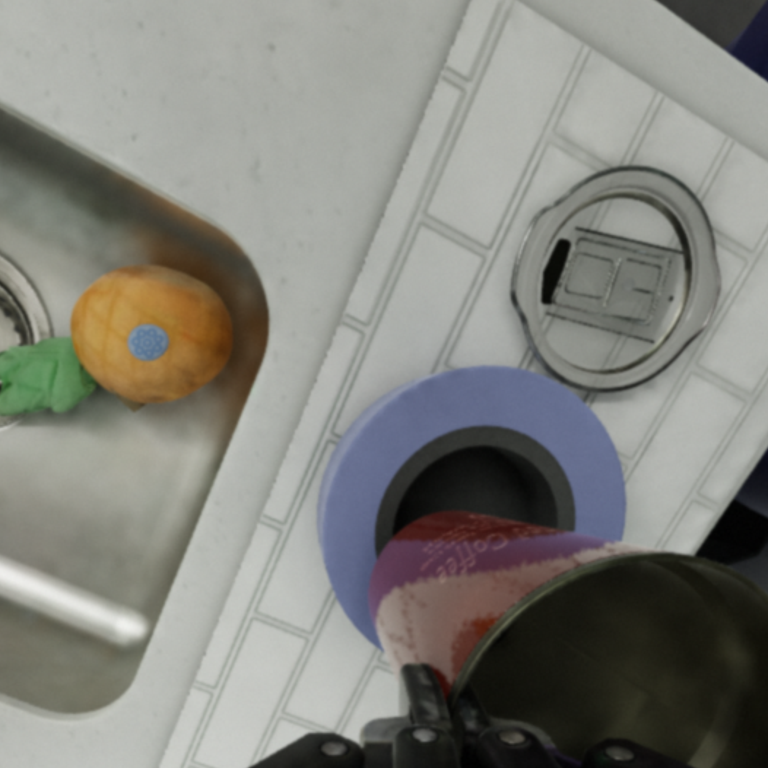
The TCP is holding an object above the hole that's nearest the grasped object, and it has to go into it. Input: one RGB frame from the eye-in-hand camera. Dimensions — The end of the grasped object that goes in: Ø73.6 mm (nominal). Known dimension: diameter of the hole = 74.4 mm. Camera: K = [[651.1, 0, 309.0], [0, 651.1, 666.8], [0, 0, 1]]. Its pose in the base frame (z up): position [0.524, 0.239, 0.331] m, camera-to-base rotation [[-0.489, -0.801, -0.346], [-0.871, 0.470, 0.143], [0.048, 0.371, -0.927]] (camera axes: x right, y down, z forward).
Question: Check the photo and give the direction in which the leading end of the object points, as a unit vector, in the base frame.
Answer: [0.01, 0.05, -1.00]

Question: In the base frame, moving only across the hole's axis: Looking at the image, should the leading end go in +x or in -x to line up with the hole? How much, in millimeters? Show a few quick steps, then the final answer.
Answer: Move right ≈ 15.5 mm, along [-0.49, -0.87, 0.00]
Move down in the image ≈ -22.0 mm, along [-0.87, 0.49, 0.00]
x: 15.5 × -0.49 + -22.0 × -0.87 = 11.5 mm
Final answer: 11.5 mm +x

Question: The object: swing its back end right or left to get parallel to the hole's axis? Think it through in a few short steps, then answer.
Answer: Leading end at [446, 591]
50 mm back along its center line: [486, 625]
If it were straight, that would be at [479, 627]
The difference has a component of 6.8 px right
At about 2.71 px/mm, that's 6.8 / 2.71 = 2.5 mm
Its back end leans asin(2.5 / 50) = 3° that way, so its leading end points left
Final answer: left

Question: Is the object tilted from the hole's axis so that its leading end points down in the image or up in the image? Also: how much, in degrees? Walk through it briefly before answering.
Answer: Leading end at [446, 591]
50 mm back along its center line: [486, 625]
If it were straight, that would be at [479, 627]
The difference has a component of 2.2 px up in the image
At about 2.63 px/mm, that's 2.2 / 2.63 = 0.8 mm
Its back end leans asin(0.8 / 50) = 1° that way, so its leading end points down in the image
Final answer: 1 degree down

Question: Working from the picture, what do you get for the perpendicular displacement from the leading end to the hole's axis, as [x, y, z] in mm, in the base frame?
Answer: [11.6, -24.3, 0.0]

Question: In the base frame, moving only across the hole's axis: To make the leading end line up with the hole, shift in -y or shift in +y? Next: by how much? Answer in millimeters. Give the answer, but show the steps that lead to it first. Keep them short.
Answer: Move right ≈ 15.5 mm, along [-0.49, -0.87, 0.00]
Move down in the image ≈ -22.0 mm, along [-0.87, 0.49, 0.00]
y: 15.5 × -0.87 + -22.0 × 0.49 = -24.3 mm
Final answer: 24.3 mm -y

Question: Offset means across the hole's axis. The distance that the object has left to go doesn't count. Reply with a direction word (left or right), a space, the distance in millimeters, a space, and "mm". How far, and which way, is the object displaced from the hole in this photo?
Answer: left 15.5 mm

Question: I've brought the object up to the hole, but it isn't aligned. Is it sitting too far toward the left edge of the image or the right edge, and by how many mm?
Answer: The left edge, 15.5 mm

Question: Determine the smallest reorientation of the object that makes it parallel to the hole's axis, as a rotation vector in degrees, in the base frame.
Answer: [-3, 1, 0]

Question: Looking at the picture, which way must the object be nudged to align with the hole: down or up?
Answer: Up
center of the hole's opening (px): [475, 533]
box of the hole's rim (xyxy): [392, 445, 557, 613]
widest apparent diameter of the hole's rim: 174 px
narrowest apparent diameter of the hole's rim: 156 px
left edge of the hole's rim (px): [392, 534]
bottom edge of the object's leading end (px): [440, 665]
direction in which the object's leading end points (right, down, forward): [-0.10, -0.35, 0.93]
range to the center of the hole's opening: 30.7 cm
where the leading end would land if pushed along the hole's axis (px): [437, 581]
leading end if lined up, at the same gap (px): [486, 540]
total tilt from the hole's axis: 3 degrees
